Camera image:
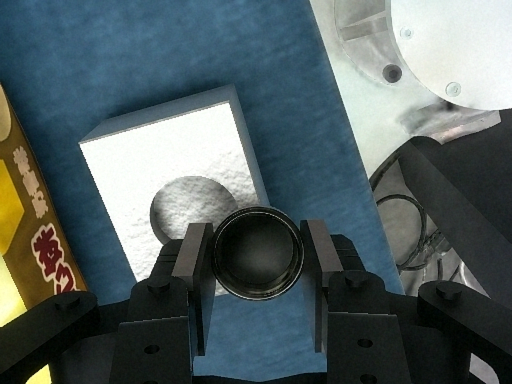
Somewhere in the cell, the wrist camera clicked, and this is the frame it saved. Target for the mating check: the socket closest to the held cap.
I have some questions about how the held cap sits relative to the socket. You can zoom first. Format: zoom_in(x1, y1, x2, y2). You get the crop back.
zoom_in(150, 74, 460, 384)
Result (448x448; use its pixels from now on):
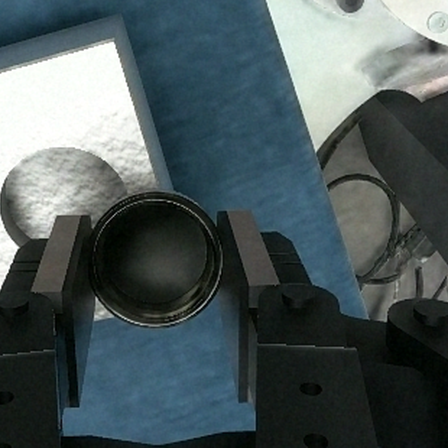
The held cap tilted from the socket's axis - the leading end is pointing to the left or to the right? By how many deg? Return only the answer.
right, 2°
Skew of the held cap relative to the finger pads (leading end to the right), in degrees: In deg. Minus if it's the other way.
0
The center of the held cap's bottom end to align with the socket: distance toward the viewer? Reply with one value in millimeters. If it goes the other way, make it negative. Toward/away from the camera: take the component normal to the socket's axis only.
4
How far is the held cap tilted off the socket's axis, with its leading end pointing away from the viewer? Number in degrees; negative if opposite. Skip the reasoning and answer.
16
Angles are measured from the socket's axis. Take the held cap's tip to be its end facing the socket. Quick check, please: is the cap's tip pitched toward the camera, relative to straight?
No
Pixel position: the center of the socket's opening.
[64, 208]
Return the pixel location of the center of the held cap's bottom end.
[155, 249]
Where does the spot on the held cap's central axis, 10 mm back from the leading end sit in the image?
[155, 259]
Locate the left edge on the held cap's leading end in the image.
[92, 241]
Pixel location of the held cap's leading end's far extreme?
[146, 310]
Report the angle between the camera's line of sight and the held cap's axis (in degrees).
11°
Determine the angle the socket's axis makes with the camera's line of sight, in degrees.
25°
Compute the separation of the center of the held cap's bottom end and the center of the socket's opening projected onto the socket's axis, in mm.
6 mm
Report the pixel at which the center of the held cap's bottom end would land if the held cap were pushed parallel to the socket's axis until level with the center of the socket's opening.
[155, 237]
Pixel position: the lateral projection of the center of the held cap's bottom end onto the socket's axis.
[61, 219]
